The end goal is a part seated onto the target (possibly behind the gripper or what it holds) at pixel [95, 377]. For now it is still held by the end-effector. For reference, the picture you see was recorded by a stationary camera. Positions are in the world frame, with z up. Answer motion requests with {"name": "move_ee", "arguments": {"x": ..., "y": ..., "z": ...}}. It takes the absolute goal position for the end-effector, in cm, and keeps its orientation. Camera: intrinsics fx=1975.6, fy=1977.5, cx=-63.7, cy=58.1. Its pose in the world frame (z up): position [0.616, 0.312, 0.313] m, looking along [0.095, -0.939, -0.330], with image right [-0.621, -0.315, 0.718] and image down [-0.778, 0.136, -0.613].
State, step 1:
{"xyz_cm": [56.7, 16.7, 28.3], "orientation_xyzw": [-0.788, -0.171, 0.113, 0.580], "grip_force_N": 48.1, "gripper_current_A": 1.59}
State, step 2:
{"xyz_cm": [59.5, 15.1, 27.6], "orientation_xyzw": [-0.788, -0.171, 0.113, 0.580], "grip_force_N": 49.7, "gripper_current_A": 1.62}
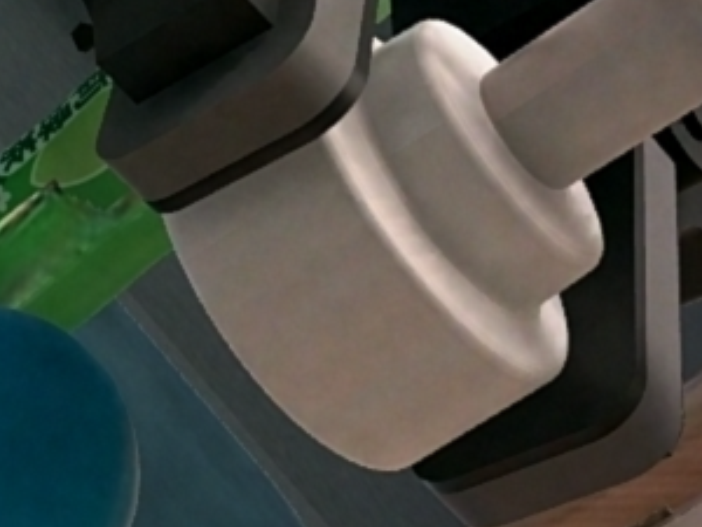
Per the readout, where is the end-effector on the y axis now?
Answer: 15.1 cm

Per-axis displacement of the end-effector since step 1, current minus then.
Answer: [2.8, -1.6, -0.7]
